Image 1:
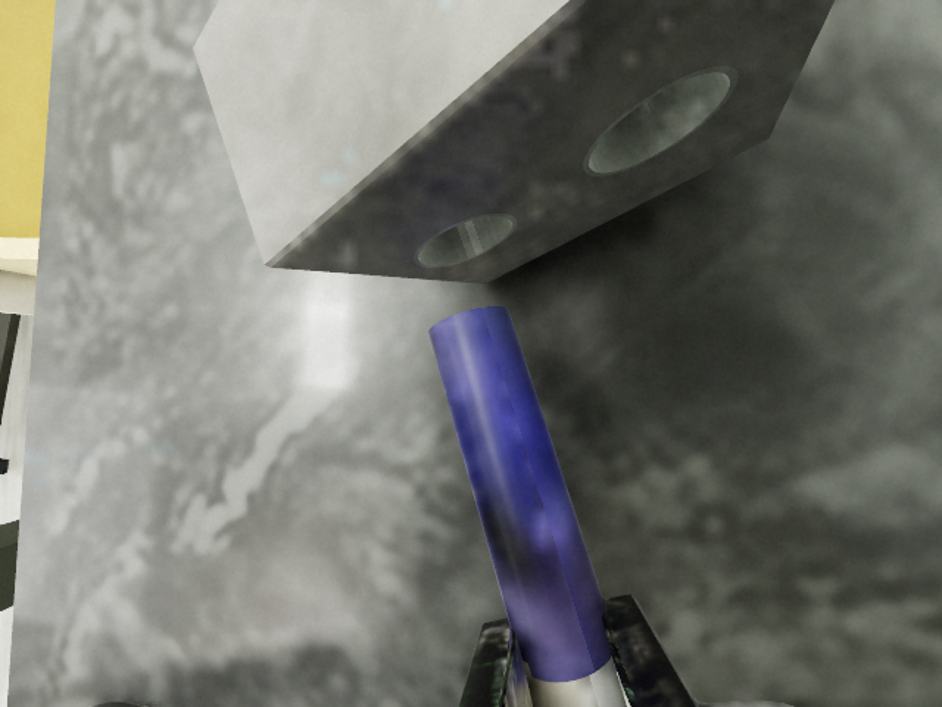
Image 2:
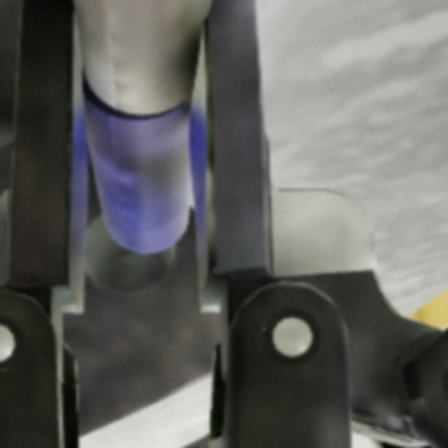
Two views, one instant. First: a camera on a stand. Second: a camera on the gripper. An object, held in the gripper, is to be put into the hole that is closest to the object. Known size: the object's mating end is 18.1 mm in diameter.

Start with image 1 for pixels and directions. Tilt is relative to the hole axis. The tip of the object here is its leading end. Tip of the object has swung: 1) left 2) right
2
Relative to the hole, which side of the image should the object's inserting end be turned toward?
Left
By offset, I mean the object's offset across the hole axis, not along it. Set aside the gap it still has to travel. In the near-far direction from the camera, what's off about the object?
It's too far from the camera.
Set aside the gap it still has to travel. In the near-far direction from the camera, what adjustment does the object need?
Move it nearer the camera.
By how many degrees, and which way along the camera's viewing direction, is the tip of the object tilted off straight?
8.8° away from the camera
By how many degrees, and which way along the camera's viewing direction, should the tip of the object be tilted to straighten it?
8.8° toward the camera
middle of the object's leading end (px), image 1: (468, 321)
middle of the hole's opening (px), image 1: (465, 243)
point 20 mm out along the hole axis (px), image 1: (498, 332)
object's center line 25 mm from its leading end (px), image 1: (505, 436)
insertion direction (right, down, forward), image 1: [-0.34, -0.94, 0.06]
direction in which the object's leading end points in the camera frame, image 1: [-0.30, -0.93, 0.21]
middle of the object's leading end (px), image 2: (146, 212)
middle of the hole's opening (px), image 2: (127, 248)
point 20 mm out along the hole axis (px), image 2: (119, 206)
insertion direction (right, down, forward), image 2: [0.06, 0.64, 0.76]
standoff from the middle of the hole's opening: 15.6 mm
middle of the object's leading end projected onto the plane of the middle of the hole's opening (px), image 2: (150, 245)
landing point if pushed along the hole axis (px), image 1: (444, 253)
